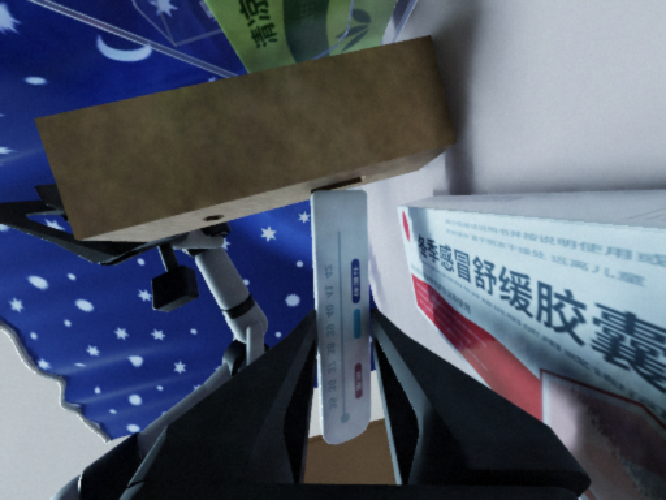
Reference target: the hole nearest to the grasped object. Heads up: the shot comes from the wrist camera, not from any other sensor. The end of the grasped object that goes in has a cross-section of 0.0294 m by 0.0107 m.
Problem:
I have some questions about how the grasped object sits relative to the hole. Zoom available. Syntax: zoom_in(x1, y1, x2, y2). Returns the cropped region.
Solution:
zoom_in(260, 140, 520, 400)
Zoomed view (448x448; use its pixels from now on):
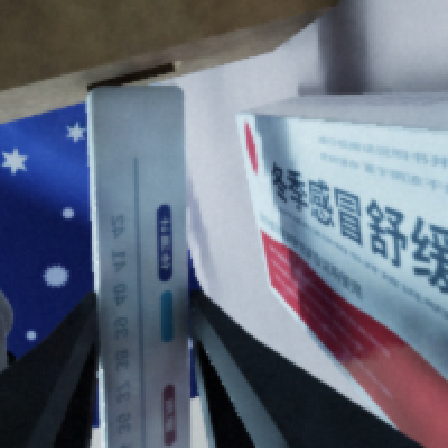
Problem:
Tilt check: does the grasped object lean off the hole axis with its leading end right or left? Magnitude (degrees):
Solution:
Right, 14.0°
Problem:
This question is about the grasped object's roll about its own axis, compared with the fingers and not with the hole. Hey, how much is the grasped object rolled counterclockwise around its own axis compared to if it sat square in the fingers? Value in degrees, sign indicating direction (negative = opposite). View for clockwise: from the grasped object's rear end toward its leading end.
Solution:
-18.7
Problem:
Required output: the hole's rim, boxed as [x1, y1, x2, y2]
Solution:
[86, 60, 181, 92]
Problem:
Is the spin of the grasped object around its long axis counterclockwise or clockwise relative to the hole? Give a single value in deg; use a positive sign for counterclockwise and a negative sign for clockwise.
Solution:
-11.5
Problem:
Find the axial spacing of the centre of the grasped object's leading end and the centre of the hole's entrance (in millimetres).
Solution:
3 mm
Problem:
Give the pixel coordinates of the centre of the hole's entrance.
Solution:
[133, 77]
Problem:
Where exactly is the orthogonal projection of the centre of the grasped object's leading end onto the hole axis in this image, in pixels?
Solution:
[136, 88]
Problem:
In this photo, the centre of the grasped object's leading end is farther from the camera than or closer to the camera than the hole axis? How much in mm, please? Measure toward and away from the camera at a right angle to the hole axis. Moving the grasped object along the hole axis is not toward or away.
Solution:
Hard to tell from this view: probably between 8 mm closer and 4 mm farther. A closer look or another angle would help.
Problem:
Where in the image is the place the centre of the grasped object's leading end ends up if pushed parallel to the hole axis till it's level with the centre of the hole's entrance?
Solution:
[132, 75]
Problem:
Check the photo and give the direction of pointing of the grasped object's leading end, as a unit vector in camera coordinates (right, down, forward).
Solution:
[-0.04, -0.99, -0.11]
